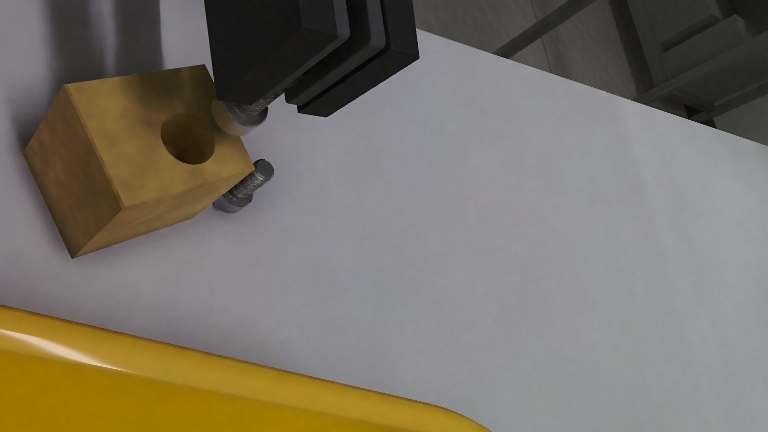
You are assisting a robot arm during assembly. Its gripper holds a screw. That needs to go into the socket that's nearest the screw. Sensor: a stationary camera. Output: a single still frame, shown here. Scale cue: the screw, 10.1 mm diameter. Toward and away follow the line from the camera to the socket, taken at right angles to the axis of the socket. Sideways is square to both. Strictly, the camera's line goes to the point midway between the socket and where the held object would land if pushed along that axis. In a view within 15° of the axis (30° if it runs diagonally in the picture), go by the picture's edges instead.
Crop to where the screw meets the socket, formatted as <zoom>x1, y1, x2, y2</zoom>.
<zoom>120, 60, 290, 230</zoom>
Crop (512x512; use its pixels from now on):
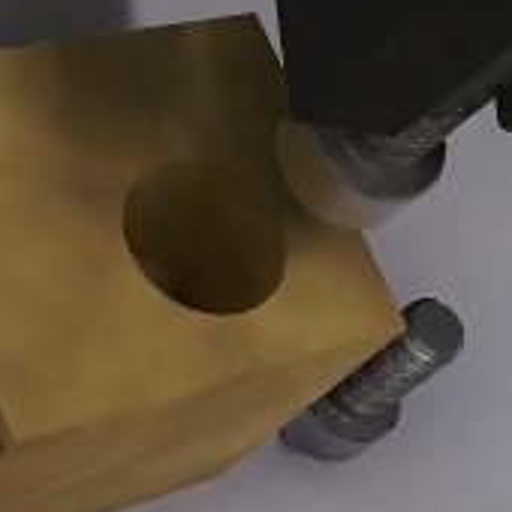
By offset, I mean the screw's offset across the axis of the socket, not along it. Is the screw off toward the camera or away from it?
away
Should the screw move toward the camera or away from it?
toward
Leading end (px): (340, 164)
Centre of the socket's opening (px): (206, 236)
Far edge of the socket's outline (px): (255, 189)
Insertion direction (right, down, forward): [-0.63, 0.33, 0.70]
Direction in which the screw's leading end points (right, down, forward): [-0.63, 0.27, 0.73]
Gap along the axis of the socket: 9.4 mm
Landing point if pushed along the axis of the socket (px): (279, 221)
